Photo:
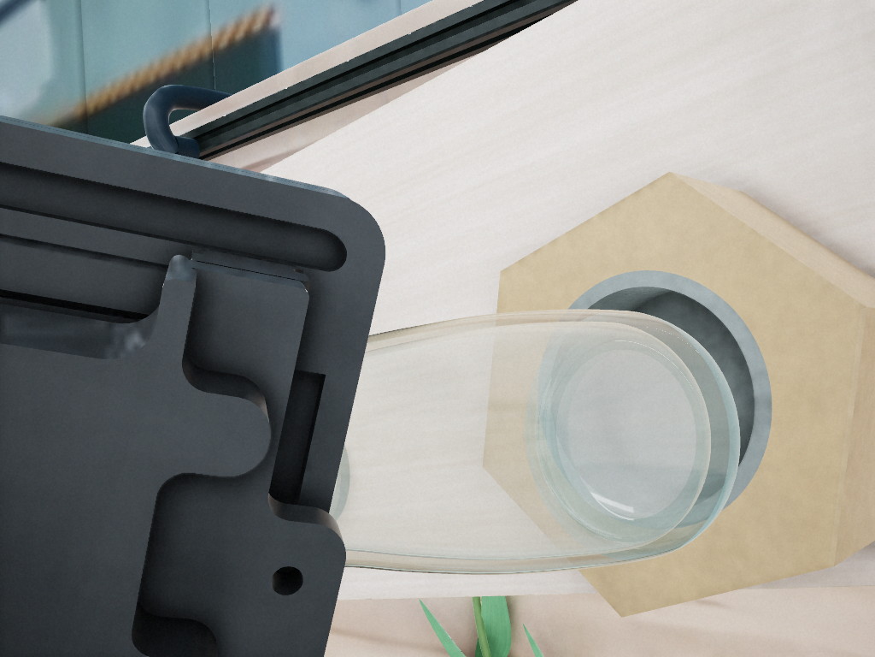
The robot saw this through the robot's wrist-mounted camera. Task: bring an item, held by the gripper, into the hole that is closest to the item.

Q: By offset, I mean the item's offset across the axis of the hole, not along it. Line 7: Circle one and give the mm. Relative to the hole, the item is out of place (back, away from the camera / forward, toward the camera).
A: Forward, toward the camera, 6.2 mm

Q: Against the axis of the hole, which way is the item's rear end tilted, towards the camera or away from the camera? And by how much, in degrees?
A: Away, 6°

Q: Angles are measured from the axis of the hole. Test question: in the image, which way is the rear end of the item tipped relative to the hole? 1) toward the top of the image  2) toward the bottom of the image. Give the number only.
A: 1

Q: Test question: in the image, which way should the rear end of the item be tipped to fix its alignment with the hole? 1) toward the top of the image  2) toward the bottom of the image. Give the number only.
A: 2

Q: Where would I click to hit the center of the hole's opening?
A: (643, 399)

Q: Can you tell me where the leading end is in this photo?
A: (636, 433)

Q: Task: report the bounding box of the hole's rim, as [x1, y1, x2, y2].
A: [550, 287, 753, 513]

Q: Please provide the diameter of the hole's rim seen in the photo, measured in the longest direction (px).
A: 228 px

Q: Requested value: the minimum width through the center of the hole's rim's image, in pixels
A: 202 px

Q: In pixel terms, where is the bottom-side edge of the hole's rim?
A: (665, 512)

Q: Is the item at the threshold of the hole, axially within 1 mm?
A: No

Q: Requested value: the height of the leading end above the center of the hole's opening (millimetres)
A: 18.0 mm

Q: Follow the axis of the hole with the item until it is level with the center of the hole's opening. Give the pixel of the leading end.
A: (671, 426)
